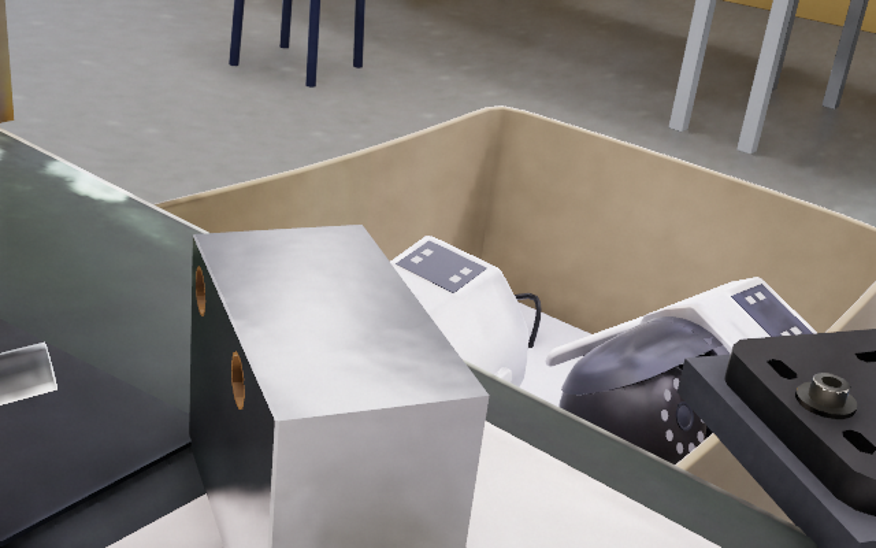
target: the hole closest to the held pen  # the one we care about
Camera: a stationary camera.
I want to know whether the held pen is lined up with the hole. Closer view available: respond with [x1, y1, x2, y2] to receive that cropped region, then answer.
[0, 198, 350, 548]
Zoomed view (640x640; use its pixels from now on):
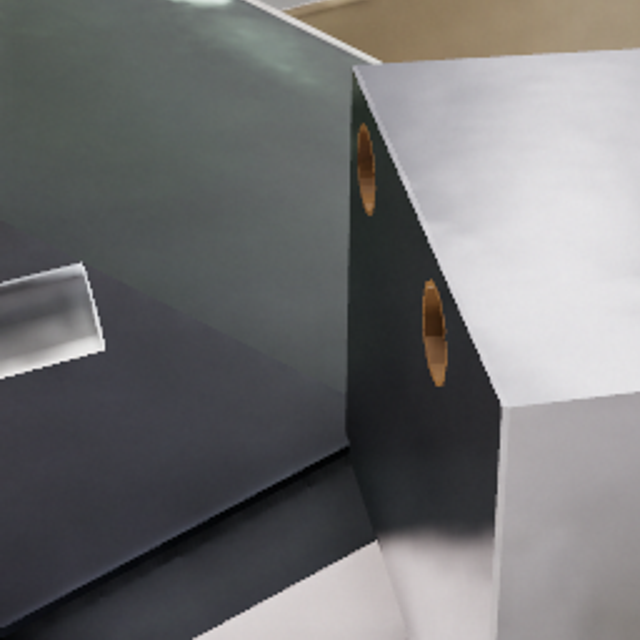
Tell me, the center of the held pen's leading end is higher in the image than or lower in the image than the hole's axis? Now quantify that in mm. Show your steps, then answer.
Leading end at [93, 306], hole at [434, 333]
Gap along the axis ≈ 35.4 mm
Pushed straight in, it lands at [428, 274]
Its miss has a component of 59.0 px up in the image
Scale that way ≈ 9.06 px/mm
Offset = 59.0 / 9.06 = 6.5 mm
=> Higher, 6.5 mm
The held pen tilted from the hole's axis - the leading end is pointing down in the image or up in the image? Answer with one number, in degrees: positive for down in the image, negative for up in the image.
-10
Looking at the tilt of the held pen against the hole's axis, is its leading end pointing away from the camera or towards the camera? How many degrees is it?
Towards, 6°
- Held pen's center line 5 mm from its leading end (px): [44, 319]
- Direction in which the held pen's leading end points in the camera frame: [0.93, -0.24, 0.29]
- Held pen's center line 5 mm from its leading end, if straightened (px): [42, 311]
